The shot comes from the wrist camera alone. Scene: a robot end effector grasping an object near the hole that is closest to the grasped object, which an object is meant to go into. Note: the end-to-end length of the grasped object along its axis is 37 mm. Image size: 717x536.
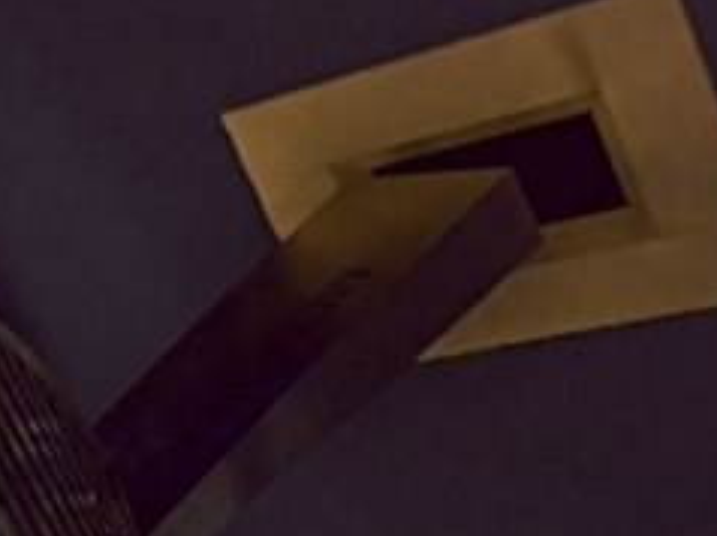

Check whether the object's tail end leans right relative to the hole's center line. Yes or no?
No

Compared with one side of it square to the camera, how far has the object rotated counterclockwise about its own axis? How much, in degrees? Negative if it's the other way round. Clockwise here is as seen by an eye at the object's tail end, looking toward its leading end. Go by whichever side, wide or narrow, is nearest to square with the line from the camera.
-28
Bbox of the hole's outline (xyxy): [339, 101, 646, 286]
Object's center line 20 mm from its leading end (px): [195, 437]
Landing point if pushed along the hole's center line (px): [463, 178]

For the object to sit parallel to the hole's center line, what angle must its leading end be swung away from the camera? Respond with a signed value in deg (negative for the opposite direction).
18

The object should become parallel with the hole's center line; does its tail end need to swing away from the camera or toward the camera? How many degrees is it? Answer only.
Toward, 18 degrees
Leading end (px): [443, 208]

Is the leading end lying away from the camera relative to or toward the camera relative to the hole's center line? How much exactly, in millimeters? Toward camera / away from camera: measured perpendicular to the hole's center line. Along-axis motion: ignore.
Toward, 0.4 mm
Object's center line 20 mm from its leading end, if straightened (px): [303, 416]
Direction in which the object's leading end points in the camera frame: [0.71, -0.59, 0.39]
